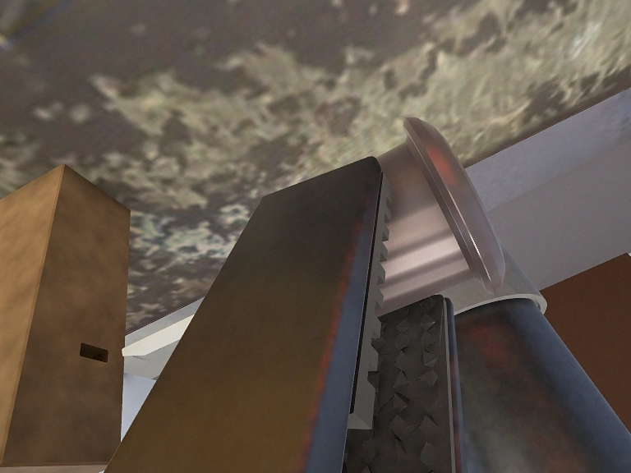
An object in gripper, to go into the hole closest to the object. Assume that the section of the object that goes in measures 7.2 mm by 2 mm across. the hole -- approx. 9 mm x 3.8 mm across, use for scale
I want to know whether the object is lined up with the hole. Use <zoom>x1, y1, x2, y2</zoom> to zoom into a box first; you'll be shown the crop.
<zoom>0, 240, 210, 450</zoom>
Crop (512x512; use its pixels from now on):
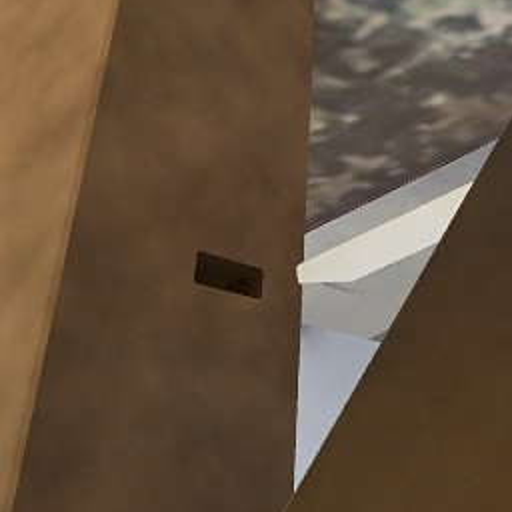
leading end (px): (324, 273)
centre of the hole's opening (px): (230, 275)
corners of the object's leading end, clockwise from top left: (295, 265), (351, 264), (353, 281), (296, 284)
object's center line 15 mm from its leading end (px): (425, 226)
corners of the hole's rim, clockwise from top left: (197, 250), (263, 269), (261, 300), (193, 282)
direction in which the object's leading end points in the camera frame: [-0.86, 0.43, 0.29]
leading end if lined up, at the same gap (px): (311, 237)
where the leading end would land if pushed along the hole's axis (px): (242, 311)
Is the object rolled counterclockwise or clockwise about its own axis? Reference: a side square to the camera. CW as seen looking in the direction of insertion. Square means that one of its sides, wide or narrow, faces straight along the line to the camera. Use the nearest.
clockwise
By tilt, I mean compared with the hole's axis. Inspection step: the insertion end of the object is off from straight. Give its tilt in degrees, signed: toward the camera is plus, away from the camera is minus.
-9°
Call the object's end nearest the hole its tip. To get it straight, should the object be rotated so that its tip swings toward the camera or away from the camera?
Toward the camera
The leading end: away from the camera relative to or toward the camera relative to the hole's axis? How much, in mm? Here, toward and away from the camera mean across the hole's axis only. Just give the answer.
toward, 0.3 mm
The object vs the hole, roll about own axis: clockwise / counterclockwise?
counterclockwise
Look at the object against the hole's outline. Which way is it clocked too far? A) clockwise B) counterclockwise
B
